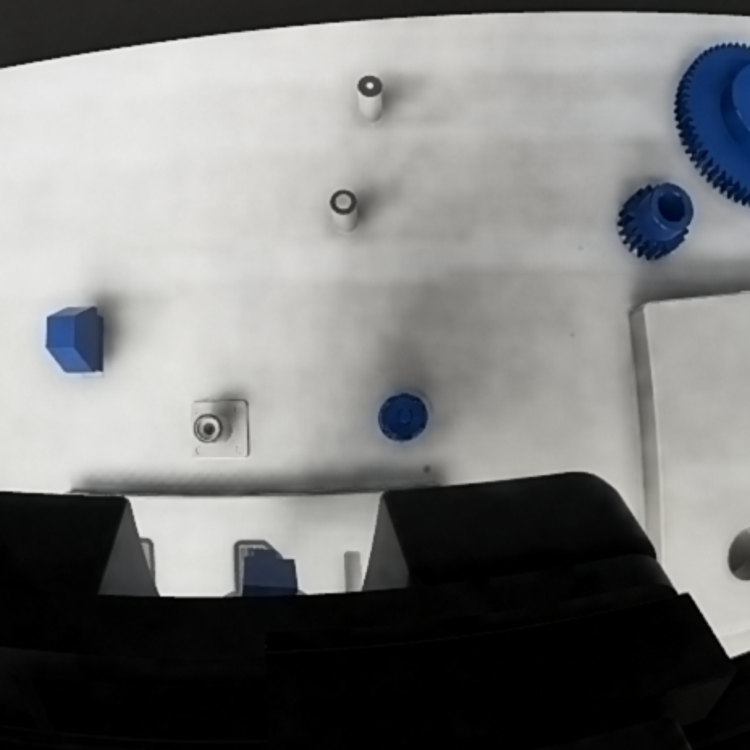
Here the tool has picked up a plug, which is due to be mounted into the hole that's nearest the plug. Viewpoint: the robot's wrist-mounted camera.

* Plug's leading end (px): [265, 577]
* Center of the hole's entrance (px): [257, 578]
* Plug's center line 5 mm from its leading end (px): [266, 586]
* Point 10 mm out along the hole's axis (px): [251, 585]
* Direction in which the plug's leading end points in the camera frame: [-0.03, 0.01, 1.00]
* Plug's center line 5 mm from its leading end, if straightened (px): [262, 581]
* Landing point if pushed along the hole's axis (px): [277, 562]

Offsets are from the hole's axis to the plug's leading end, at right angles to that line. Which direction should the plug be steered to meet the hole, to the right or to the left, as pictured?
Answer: It should be steered to the left.

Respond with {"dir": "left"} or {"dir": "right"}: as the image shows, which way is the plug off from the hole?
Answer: {"dir": "right"}

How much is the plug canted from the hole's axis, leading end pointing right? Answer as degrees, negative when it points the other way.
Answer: -9

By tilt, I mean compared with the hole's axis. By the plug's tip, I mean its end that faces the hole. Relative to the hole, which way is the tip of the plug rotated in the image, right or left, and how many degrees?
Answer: Left, 9 degrees

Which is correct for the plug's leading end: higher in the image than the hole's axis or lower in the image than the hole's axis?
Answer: Higher

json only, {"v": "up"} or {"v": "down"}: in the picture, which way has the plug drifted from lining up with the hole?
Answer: {"v": "up"}

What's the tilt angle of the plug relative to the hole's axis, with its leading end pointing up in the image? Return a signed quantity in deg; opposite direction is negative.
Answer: 15

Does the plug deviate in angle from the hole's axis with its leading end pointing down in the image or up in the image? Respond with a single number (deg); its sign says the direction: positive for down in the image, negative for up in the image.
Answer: -15
